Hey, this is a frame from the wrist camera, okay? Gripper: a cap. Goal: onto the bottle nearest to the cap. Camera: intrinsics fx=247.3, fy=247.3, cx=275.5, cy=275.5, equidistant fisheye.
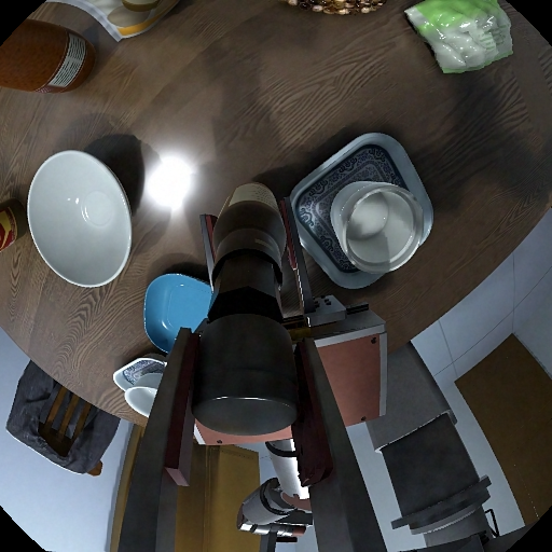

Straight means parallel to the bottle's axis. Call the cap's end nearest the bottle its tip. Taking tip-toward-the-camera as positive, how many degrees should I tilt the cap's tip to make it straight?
-5 degrees
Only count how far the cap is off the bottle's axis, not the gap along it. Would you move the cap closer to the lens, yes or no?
Yes
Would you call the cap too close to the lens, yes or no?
No
